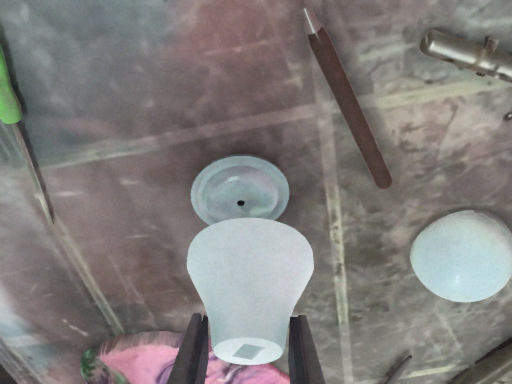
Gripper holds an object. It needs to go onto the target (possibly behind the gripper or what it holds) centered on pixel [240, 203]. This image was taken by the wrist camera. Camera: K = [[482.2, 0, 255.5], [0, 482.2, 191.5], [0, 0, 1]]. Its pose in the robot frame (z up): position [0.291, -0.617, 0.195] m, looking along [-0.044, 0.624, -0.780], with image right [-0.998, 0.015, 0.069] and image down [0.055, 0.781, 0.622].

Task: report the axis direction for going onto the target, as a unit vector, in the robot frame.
[0.00, 0.00, -1.00]
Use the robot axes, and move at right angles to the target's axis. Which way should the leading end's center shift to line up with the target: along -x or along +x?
+x
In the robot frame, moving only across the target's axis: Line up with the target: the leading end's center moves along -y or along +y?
-y
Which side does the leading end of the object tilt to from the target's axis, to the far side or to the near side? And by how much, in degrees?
Near side, 11°
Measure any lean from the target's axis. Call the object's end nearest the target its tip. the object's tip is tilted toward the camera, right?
yes
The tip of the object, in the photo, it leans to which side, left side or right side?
right
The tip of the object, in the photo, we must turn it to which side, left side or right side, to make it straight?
left
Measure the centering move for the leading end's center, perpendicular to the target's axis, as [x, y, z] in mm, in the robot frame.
[3.0, -7.6, 0.0]
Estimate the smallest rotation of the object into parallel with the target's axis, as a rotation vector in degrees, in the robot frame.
[11, -5, 0]
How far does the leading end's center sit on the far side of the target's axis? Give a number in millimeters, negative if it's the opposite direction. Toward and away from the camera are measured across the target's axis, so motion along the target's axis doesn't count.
7.6
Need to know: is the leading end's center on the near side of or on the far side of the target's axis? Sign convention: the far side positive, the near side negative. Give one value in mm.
7.6
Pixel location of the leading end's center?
[250, 254]
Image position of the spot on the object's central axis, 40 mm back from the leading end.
[248, 335]
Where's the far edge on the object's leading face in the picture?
[253, 285]
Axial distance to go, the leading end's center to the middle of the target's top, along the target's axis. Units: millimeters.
28.5 mm
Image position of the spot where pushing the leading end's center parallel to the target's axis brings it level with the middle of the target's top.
[247, 214]
